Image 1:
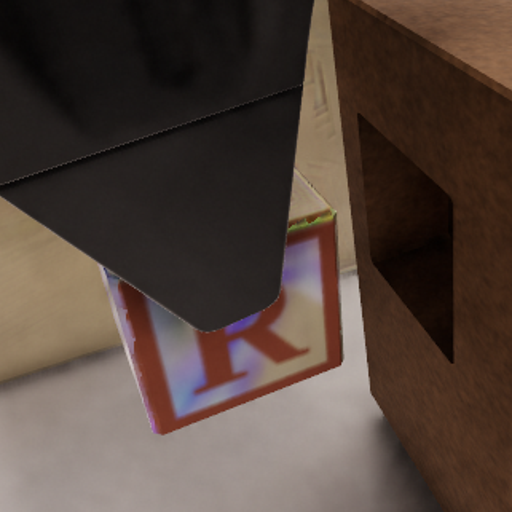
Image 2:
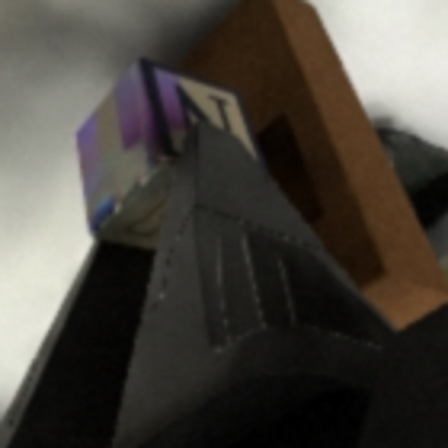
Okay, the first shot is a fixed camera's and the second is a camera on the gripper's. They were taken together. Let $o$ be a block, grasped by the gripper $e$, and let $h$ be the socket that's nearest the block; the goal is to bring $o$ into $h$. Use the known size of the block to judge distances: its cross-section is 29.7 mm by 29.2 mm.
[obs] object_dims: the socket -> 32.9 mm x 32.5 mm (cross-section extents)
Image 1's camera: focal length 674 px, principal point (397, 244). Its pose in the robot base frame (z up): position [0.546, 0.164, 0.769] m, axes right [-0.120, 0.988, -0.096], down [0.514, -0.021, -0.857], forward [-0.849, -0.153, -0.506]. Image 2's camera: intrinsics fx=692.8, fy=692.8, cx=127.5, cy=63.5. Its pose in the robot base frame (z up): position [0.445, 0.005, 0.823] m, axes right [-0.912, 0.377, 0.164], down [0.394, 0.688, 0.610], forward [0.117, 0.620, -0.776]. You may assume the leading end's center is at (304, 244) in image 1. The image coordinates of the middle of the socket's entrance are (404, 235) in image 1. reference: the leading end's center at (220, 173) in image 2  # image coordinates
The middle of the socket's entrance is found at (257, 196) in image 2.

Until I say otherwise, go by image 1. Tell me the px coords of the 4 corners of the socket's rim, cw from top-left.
(356, 110), (453, 198), (453, 367), (370, 261)
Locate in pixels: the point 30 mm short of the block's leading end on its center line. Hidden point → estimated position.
(111, 302)
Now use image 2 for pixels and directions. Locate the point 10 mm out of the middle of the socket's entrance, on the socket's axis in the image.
(227, 184)
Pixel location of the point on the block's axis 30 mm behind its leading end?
(113, 145)
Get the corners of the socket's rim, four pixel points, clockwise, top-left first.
(203, 180), (285, 109), (324, 215), (228, 285)
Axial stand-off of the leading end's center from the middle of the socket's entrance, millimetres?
16.2 mm
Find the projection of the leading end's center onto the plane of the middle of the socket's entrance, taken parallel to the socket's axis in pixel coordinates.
(269, 193)
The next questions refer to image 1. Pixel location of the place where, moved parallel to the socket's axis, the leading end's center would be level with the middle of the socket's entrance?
(393, 216)
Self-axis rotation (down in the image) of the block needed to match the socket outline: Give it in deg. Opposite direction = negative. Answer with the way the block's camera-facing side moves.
0
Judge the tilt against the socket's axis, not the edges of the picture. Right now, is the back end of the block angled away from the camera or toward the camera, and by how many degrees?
Toward the camera, 5 degrees
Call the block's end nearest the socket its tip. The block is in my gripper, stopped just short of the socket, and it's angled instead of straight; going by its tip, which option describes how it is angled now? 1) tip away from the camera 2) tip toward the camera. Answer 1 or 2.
1
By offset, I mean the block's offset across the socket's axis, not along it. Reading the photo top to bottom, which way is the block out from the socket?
Toward the top
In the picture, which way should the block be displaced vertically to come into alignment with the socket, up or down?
Down
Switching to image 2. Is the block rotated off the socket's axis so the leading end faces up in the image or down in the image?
up
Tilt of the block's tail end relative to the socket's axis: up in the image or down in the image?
down
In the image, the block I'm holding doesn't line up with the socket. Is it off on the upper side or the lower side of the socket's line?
upper
